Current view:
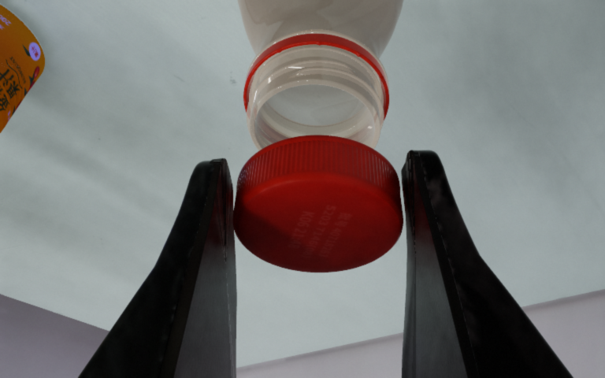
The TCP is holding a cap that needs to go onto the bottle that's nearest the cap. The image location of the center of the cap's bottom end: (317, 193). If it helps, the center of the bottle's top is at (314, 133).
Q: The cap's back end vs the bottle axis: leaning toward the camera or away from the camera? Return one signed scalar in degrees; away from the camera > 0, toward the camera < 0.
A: -1
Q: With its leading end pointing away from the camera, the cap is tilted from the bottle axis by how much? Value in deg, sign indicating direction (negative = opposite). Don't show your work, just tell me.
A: 1
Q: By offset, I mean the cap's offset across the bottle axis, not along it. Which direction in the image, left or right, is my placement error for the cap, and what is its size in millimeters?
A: Right, 1.6 mm
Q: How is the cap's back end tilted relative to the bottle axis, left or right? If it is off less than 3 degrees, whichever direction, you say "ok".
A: ok
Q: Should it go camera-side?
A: Yes.
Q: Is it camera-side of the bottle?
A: No.
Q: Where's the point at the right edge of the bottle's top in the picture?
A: (380, 136)
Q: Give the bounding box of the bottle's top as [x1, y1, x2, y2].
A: [249, 80, 380, 175]
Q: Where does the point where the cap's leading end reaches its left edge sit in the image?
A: (237, 191)
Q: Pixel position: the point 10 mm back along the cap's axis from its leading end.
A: (317, 226)
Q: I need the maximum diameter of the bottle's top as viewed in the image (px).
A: 131 px
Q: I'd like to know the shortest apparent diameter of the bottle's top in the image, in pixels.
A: 95 px
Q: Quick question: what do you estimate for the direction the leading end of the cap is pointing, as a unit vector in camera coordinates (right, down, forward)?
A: [0.03, -0.77, 0.64]
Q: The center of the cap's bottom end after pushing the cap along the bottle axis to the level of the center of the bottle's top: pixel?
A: (319, 148)
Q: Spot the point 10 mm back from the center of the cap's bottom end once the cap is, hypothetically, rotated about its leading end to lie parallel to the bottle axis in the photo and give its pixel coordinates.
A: (316, 227)
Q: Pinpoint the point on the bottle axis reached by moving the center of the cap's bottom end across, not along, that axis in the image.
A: (312, 179)
